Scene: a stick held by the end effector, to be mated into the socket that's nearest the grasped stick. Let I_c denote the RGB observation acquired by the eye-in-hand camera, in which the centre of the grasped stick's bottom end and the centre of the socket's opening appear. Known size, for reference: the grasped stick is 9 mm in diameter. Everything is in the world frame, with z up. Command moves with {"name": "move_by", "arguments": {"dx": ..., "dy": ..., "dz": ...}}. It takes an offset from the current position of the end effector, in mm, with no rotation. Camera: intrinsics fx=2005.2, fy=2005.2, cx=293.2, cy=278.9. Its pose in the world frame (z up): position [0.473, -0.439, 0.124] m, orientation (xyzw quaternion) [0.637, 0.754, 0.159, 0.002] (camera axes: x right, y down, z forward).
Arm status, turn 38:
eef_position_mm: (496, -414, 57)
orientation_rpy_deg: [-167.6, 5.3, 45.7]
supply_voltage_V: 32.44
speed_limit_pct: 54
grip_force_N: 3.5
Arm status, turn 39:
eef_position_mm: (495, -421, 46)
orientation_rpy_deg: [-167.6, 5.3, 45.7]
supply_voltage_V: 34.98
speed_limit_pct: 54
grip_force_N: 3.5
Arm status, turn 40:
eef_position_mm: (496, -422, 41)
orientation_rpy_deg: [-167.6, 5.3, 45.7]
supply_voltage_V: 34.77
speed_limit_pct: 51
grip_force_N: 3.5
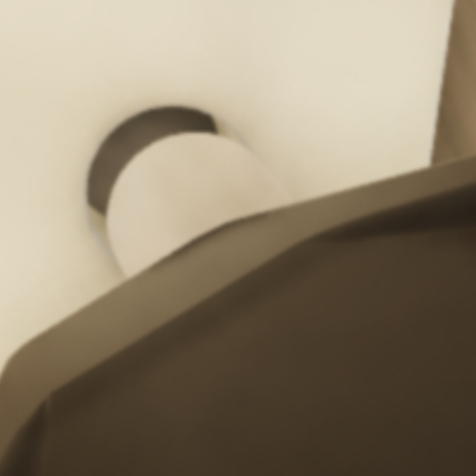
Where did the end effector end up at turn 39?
(495, -421, 46)
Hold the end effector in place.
{"name": "move_by", "arguments": {"dx": 0, "dy": 0, "dz": 0}}
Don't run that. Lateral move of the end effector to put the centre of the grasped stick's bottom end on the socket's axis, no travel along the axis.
{"name": "move_by", "arguments": {"dx": 0, "dy": 0, "dz": 0}}
